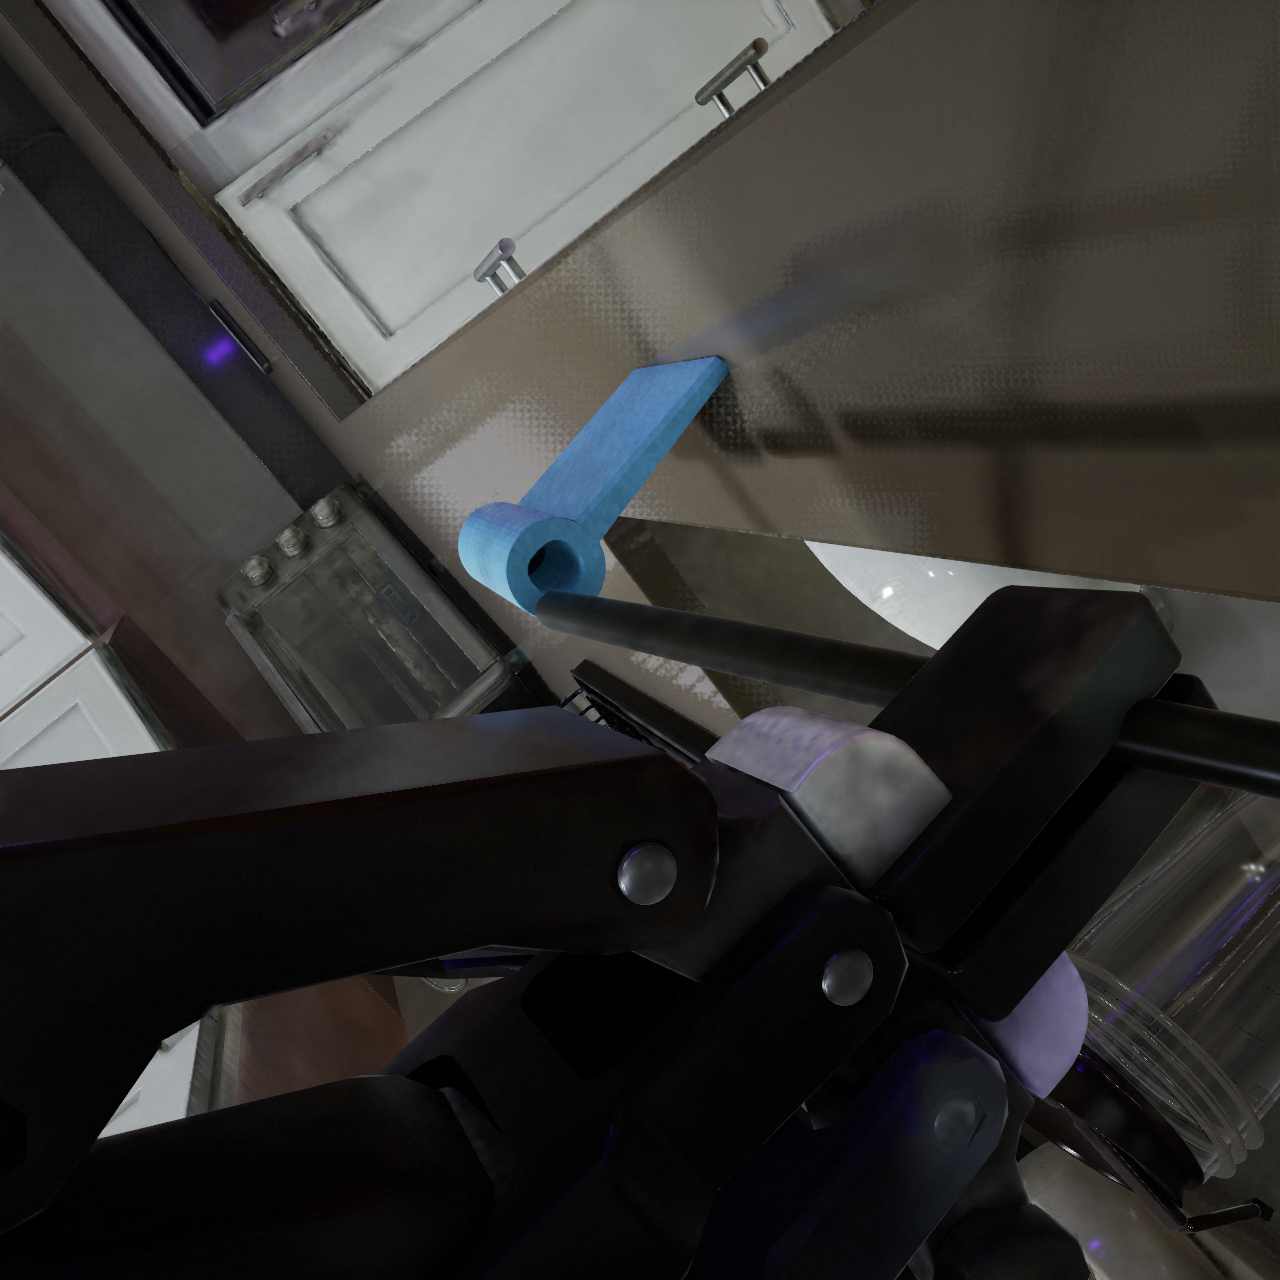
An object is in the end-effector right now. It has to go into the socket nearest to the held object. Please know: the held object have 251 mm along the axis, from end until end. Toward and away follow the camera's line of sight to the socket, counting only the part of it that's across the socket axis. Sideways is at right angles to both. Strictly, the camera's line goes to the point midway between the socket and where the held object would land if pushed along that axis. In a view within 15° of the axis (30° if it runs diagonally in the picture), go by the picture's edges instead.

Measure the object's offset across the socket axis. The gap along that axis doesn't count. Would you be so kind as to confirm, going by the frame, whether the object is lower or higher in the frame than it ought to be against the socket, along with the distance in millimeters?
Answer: Lower, 8 mm

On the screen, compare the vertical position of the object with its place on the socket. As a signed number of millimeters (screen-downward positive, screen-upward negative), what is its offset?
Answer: +8 mm

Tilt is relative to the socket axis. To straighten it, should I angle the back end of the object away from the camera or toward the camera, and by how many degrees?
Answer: Toward the camera, 2 degrees

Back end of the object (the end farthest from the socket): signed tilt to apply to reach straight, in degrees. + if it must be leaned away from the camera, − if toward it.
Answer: -2°

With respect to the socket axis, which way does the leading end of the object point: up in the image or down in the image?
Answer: Down

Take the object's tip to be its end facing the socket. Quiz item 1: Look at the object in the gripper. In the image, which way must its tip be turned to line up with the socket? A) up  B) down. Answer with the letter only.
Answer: A

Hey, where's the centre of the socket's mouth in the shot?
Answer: (556, 569)

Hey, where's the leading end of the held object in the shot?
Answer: (551, 609)

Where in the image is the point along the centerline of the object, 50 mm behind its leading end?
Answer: (642, 628)

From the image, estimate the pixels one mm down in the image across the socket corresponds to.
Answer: 4.5

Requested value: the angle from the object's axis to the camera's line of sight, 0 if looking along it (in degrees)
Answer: 19°

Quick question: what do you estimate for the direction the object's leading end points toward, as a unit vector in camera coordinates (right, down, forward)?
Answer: [-0.39, -0.09, 0.92]

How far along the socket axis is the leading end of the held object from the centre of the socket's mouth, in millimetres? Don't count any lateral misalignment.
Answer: 9 mm

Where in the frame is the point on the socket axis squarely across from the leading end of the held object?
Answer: (566, 573)

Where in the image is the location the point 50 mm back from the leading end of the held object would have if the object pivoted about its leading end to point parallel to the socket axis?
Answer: (620, 649)

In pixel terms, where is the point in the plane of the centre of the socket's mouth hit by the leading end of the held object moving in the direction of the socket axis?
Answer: (542, 603)
